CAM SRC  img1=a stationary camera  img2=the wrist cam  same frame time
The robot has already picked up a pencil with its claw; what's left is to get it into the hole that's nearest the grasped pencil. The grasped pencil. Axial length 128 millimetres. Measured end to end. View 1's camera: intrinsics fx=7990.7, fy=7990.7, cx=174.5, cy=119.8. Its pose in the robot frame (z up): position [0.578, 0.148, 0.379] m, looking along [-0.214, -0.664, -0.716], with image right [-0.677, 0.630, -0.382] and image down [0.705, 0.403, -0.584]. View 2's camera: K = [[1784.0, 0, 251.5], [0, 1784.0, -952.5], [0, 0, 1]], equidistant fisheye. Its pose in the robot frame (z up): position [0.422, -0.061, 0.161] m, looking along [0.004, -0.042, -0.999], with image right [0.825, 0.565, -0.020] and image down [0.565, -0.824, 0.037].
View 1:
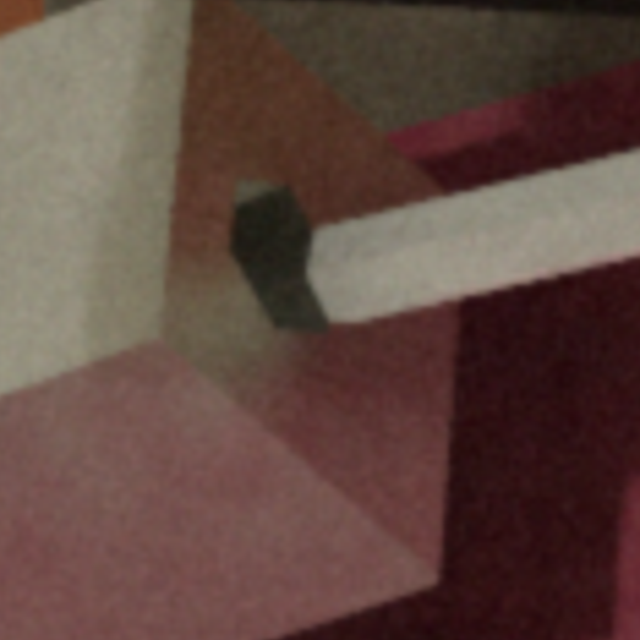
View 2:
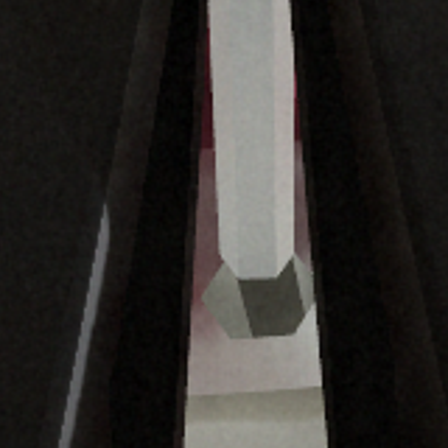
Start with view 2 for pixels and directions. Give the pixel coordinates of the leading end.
(257, 254)
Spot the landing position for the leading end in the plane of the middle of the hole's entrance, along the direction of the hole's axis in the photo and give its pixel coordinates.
(259, 264)
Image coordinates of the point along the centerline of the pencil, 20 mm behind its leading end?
(253, 109)
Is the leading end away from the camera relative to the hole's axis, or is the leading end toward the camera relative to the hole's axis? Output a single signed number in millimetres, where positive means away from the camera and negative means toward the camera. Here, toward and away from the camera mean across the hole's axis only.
3
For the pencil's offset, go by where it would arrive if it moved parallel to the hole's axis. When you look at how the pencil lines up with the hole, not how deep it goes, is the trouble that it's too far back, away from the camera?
Yes
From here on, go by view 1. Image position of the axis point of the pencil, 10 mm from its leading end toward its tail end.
(478, 241)
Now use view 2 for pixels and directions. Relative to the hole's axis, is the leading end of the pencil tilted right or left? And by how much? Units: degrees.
left, 6.7 degrees
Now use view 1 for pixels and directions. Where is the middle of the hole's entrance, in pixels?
(281, 256)
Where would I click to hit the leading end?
(337, 275)
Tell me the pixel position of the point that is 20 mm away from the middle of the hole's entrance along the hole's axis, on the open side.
(569, 151)
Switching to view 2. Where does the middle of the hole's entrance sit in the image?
(261, 293)
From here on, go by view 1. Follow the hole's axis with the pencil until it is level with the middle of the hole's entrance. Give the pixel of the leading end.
(313, 283)
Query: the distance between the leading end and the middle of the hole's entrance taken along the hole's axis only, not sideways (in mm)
2 mm
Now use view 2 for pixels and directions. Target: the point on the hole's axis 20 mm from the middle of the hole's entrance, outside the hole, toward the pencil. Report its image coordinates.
(227, 156)
